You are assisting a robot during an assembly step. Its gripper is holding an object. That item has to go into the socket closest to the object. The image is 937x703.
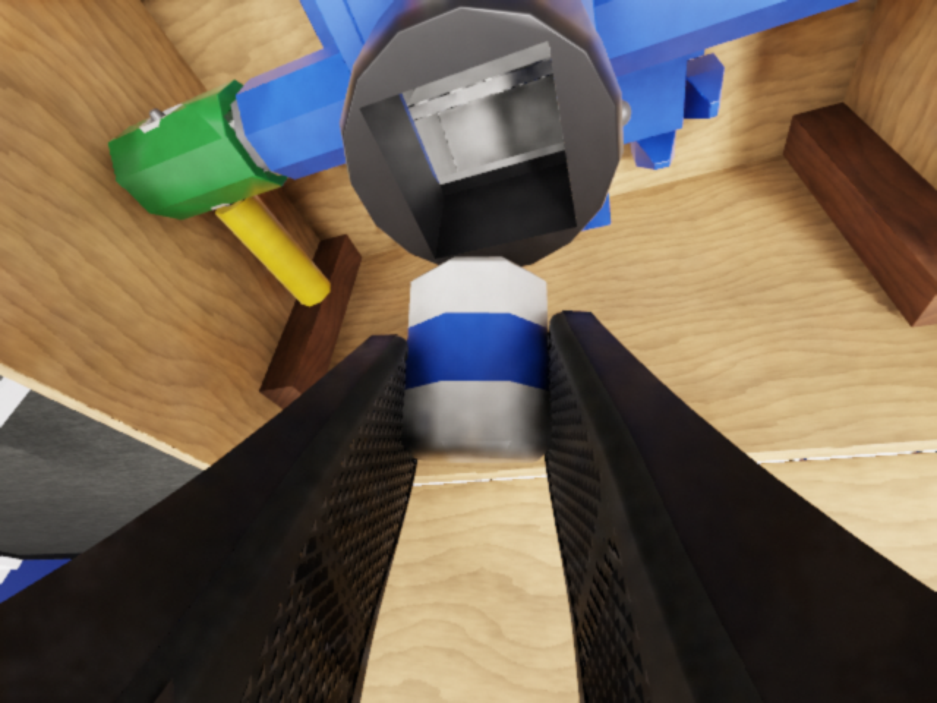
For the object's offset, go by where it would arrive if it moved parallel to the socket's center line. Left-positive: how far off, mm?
-1.0 mm
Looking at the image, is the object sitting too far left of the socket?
No
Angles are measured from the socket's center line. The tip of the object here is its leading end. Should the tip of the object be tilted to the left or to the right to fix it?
The tip should be tilted to the right.
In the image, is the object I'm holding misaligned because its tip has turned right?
No
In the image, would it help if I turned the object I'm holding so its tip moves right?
Yes
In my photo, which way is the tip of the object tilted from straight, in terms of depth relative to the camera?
Toward the camera
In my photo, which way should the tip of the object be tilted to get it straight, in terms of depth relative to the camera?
Away from the camera
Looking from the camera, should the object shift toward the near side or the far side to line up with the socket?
Near side
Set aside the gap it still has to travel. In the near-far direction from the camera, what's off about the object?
It's too far from the camera.
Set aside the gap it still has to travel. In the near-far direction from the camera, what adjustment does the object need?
Move it nearer the camera.
